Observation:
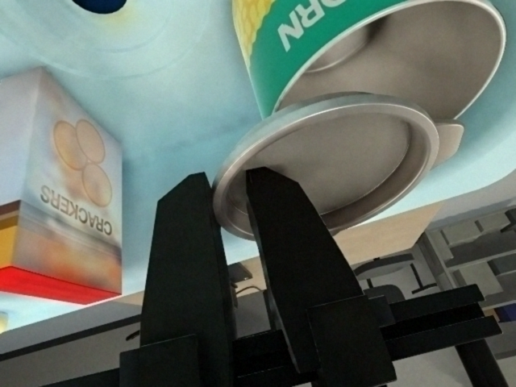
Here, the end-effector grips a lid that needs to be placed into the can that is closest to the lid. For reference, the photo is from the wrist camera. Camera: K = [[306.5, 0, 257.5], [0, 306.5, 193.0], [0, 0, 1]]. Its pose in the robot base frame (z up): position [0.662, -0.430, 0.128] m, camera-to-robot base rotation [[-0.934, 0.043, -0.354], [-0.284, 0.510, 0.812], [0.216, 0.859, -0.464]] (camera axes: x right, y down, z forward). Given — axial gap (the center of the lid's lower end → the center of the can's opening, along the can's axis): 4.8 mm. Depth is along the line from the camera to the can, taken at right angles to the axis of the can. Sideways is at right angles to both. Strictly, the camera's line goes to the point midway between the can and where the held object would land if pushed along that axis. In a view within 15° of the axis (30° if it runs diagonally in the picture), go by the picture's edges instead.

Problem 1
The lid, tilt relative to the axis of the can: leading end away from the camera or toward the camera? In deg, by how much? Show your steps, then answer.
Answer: If it were straight, the lid would be seen about 61° from end-on
It's seen about 56° from end-on
Its tail end leans 61 - 56 = 5° toward the camera, so its leading end points away from the camera
Final answer: away, 5 degrees
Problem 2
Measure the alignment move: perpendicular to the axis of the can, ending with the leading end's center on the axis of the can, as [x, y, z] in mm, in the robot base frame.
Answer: [-12.0, -18.3, 0.0]
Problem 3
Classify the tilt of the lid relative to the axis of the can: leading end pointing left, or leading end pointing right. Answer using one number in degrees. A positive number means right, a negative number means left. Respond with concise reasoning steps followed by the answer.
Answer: Leading end at (314, 168)
10 mm back along its center line: (325, 196)
If it were straight, that would be at (325, 197)
The difference has a component of 0.9 px right
At about 3.66 px/mm, that's 0.9 / 3.66 = 0.2 mm
Its tail end leans asin(0.2 / 10) = 1° that way, so its leading end points left
Final answer: -1
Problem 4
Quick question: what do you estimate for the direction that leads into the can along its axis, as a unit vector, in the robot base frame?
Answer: [0.00, 0.00, -1.00]
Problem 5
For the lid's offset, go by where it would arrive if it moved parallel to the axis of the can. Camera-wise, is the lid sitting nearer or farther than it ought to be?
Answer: farther
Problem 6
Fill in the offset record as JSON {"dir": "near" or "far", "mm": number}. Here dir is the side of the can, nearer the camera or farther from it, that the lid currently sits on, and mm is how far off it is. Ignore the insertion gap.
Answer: {"dir": "far", "mm": 4.8}
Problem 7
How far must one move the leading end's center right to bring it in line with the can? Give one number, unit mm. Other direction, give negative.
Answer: 21.4
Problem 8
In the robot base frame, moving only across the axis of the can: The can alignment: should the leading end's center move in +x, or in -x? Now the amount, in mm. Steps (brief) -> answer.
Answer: Move right ≈ 21.4 mm, along [-0.72, -0.70, 0.00]
Move away from the camera ≈ -4.8 mm, along [-0.70, 0.72, 0.00]
x: 21.4 × -0.72 + -4.8 × -0.7 = -12.0 mm
Final answer: -x, 12.0 mm
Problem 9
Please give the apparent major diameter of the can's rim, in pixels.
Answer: 254 px
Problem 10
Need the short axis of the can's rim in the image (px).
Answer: 129 px
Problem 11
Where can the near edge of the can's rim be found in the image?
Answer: (359, 27)
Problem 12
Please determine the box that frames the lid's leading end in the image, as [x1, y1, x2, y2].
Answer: [222, 90, 408, 216]
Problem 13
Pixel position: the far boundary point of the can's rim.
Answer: (388, 159)
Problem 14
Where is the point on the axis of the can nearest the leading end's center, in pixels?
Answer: (385, 126)
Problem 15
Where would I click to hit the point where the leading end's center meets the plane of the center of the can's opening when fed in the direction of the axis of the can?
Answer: (309, 155)
